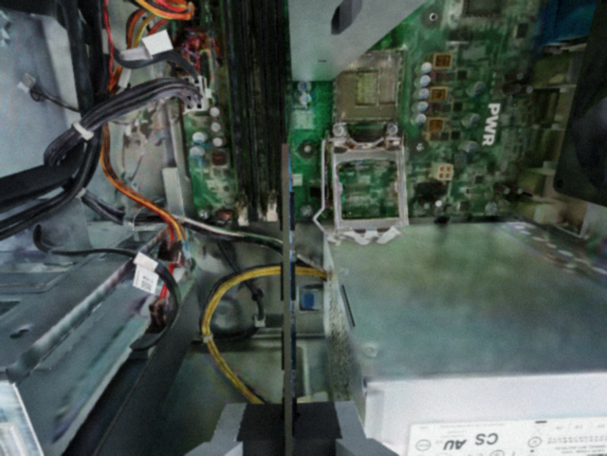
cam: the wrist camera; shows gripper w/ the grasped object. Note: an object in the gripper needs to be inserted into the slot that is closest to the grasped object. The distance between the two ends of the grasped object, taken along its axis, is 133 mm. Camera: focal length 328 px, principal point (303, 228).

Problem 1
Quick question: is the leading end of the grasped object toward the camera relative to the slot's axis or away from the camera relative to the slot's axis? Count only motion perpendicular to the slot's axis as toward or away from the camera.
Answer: toward
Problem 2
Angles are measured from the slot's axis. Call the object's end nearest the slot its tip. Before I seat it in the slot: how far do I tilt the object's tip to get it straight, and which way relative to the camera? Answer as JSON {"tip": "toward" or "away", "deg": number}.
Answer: {"tip": "toward", "deg": 19}
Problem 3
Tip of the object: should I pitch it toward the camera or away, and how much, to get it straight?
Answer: Toward, 19°
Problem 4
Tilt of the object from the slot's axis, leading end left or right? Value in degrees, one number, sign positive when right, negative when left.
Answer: -1
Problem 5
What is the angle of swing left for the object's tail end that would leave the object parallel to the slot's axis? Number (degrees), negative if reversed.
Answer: 1
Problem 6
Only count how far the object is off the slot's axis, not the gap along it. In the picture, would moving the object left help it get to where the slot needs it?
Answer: No
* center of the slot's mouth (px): (344, 17)
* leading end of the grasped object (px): (287, 159)
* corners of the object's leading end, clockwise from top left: (281, 143), (288, 143), (291, 169), (286, 169)
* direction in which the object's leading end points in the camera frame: [-0.01, -1.00, -0.02]
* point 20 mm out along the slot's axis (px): (341, 120)
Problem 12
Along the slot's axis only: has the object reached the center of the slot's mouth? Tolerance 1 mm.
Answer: no
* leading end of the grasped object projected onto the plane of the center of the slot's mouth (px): (283, 16)
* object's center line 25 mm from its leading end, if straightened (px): (289, 258)
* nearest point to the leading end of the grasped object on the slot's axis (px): (340, 158)
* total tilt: 19°
